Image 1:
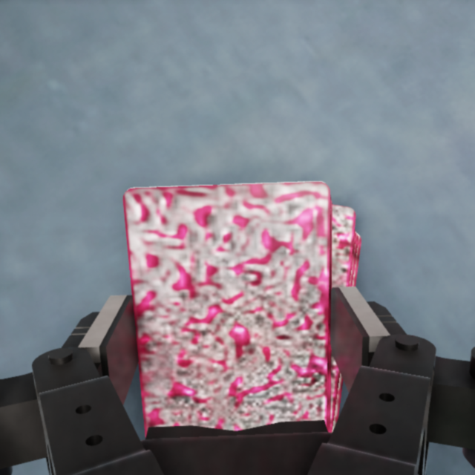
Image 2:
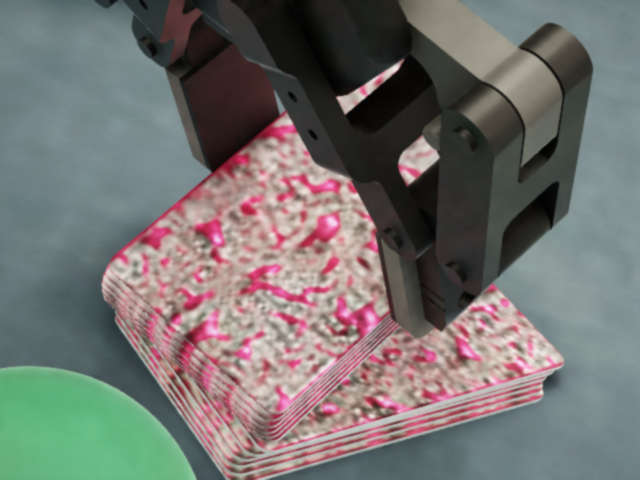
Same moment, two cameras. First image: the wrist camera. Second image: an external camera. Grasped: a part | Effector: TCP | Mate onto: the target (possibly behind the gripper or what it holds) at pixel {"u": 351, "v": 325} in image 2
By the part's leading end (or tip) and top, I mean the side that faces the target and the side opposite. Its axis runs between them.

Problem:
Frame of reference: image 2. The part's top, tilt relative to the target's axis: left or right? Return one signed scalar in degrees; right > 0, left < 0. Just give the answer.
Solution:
-16
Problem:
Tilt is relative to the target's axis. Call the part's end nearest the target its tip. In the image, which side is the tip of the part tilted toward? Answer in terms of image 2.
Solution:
Right
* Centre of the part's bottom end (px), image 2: (321, 240)
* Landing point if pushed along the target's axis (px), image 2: (301, 313)
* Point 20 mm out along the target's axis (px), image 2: (371, 260)
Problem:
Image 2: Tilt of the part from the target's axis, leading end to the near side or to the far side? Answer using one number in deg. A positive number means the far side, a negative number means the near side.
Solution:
24
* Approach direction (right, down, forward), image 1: [0.00, 0.23, 0.97]
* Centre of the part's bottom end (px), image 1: (237, 333)
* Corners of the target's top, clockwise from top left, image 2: (123, 283), (432, 218), (572, 366), (252, 457)
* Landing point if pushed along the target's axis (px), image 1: (237, 336)
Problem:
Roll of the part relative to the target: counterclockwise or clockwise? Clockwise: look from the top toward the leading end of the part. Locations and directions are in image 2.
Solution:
Counterclockwise
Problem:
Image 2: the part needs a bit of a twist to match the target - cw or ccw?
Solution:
cw
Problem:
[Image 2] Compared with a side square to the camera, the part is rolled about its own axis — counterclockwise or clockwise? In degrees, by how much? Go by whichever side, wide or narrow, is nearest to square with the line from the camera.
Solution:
32° counterclockwise
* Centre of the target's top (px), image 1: (262, 313)
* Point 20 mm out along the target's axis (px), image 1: (265, 308)
